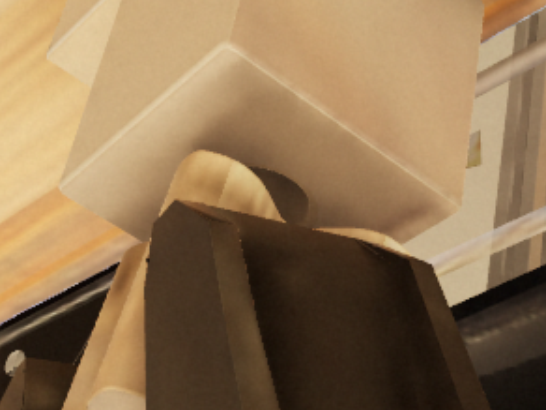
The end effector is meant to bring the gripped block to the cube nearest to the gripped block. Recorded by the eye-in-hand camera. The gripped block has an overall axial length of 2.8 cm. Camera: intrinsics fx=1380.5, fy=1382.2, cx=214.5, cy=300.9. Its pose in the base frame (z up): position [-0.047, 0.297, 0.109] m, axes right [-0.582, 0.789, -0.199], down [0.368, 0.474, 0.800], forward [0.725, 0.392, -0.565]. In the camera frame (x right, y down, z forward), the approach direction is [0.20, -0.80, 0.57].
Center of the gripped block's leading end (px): [260, 262]
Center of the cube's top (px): [251, 201]
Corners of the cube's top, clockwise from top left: [50, 192], [224, 42], [468, 212], [272, 326]
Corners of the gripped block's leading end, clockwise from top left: [195, 138], [425, 252], [315, 368], [111, 271]
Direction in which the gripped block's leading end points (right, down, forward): [0.25, -0.76, 0.60]
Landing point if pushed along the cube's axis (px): [267, 233]
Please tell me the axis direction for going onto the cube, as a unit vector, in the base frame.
[0.00, 0.00, -1.00]
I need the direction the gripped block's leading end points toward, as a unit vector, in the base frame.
[0.01, 0.07, -1.00]
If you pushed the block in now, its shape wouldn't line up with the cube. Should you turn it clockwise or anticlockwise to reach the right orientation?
Turn it clockwise.
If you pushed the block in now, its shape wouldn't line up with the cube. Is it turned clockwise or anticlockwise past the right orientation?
It's turned anticlockwise past it.
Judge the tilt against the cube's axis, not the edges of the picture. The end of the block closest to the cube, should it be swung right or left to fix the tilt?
It should be swung left.
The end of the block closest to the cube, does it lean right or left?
It leans right.
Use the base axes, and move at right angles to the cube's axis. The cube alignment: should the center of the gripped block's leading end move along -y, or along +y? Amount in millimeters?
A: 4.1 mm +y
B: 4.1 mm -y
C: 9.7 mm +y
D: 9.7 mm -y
B
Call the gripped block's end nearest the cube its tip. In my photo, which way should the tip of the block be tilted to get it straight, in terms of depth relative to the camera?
Toward the camera
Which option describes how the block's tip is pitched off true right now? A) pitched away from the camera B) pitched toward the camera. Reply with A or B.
A
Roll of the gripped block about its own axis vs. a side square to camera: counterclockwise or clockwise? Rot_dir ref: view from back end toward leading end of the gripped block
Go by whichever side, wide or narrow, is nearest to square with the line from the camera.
Clockwise
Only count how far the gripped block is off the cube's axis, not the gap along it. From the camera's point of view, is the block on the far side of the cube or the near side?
The far side
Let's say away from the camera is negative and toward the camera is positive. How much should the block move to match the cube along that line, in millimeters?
+4.4 mm
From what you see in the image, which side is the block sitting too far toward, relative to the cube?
The right
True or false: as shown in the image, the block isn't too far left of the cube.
True
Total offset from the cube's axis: 4.9 mm
